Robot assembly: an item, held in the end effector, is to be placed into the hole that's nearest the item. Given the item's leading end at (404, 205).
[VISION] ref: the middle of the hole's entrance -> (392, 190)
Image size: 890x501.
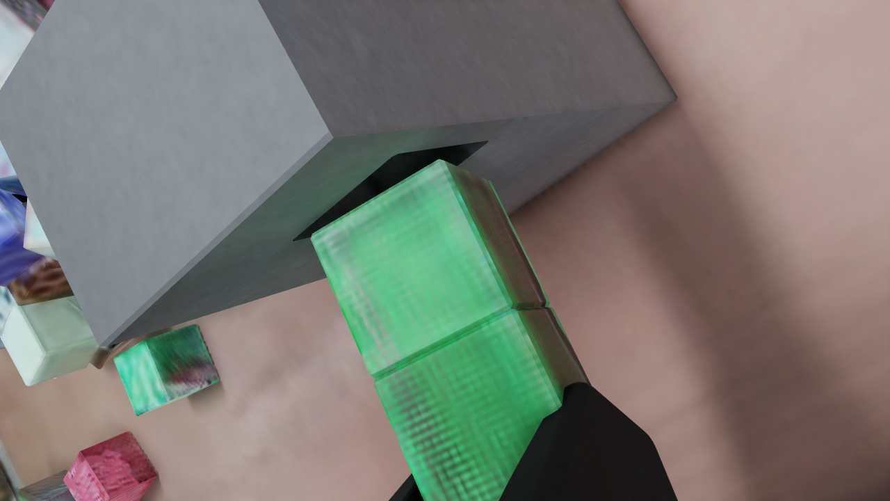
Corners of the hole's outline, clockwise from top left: (290, 242), (395, 154), (490, 140), (390, 217)
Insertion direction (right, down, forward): [-0.48, -0.87, 0.14]
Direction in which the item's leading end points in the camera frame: [-0.42, -0.89, 0.20]
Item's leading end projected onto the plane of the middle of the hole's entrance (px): (394, 187)
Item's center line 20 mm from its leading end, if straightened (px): (476, 336)

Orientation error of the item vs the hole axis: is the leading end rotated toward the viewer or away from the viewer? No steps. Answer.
Away

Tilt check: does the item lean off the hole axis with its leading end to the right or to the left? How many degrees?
Right, 3.9°

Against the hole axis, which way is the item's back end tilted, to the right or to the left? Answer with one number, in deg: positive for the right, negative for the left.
-3.9

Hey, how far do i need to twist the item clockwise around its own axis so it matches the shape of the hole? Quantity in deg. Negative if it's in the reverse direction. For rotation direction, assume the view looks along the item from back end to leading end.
-19.1

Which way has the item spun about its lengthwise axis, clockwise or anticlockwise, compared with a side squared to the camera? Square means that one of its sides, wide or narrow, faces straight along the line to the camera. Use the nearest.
Anticlockwise

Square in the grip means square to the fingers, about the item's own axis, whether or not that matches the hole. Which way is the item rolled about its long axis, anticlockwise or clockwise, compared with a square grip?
Clockwise
